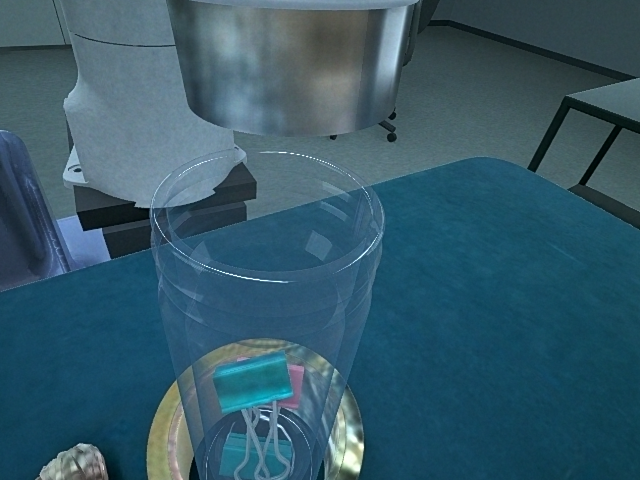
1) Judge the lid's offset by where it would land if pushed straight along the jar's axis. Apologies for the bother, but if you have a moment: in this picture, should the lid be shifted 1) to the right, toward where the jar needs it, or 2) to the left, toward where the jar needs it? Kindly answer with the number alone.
2
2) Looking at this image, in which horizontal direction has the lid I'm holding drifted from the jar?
To the right.
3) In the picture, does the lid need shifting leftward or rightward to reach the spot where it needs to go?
It needs shifting leftward.
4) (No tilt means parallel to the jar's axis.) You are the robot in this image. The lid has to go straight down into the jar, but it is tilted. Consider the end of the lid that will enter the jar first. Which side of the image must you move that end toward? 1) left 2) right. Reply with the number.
1
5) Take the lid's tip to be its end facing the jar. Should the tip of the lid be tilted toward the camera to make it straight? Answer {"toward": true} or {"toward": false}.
{"toward": false}
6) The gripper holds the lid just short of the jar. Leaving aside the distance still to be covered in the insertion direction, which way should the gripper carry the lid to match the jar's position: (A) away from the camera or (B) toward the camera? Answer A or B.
B
